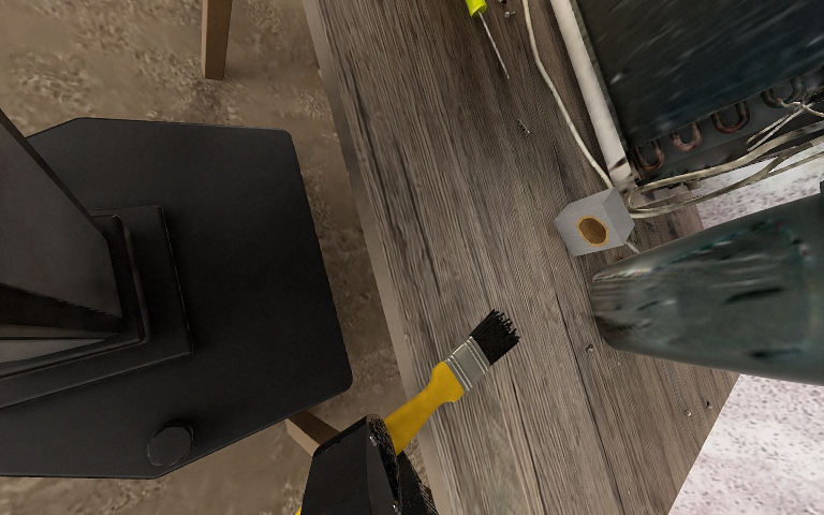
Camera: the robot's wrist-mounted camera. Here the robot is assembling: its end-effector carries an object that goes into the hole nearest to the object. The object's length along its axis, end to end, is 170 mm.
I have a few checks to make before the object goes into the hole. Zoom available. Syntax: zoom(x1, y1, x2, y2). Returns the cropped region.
zoom(300, 80, 710, 490)
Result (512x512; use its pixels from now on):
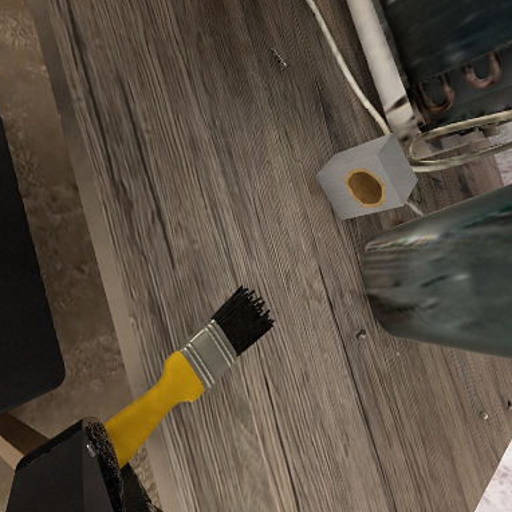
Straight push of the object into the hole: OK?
Not yet. Tilt the object's back end 7 degrees to the right and 7 degrees nearer to the camera, pivoting on its leading end. Shift the object 11.0 mm to the right and 9.6 mm further from the camera. Then push it straight in.
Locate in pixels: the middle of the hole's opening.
[365, 187]
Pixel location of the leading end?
[258, 304]
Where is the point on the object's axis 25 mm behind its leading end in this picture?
[230, 331]
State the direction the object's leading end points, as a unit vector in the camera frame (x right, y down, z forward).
[0.74, -0.51, 0.44]
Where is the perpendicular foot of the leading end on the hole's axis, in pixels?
[268, 324]
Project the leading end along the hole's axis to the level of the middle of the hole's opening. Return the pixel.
[359, 172]
